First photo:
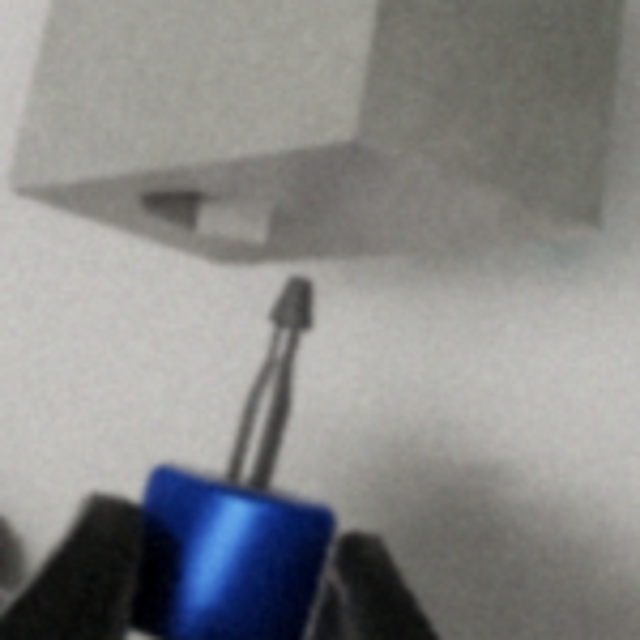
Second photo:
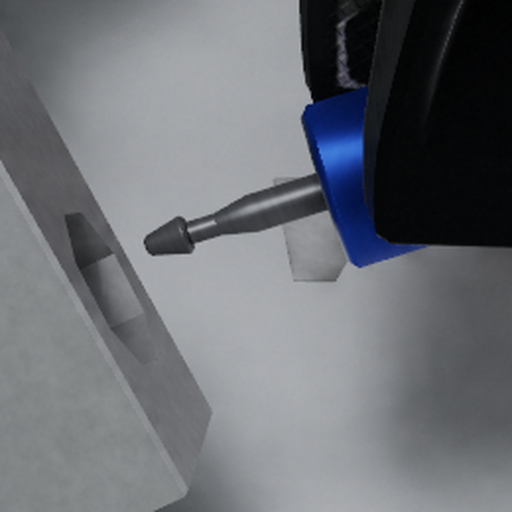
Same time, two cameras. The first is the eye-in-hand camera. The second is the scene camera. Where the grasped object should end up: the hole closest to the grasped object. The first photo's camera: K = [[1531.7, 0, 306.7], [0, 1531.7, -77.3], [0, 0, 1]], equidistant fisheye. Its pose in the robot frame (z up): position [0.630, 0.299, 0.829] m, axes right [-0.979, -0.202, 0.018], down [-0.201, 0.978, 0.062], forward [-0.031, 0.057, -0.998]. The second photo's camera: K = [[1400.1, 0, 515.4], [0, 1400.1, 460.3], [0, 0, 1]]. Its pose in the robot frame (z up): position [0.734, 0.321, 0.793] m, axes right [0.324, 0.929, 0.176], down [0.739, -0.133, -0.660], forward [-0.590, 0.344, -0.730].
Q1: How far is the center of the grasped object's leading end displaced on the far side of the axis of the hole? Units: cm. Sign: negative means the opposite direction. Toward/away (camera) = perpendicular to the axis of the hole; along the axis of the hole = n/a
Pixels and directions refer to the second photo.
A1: 0.78
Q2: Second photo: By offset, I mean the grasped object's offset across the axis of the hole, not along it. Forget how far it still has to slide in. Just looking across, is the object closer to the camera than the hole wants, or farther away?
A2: farther away
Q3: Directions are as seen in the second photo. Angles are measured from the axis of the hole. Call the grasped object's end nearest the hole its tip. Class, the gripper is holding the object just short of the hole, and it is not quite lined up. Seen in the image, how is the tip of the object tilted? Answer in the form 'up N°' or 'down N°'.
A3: up 8°
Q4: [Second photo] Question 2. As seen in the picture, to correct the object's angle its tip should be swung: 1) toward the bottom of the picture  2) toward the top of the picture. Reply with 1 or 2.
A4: 1
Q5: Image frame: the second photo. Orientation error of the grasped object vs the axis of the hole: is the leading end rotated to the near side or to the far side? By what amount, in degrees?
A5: near side, 1°
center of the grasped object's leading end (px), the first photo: [302, 278]
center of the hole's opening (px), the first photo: [230, 219]
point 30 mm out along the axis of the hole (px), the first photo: [166, 549]
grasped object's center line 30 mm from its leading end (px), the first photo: [216, 594]
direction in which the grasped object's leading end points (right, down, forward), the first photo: [0.25, -0.92, 0.30]
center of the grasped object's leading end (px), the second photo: [146, 246]
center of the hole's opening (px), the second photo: [112, 289]
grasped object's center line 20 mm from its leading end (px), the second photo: [330, 189]
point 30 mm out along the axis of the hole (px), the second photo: [386, 160]
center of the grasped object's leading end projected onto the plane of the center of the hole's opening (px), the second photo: [116, 260]
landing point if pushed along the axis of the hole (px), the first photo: [308, 242]
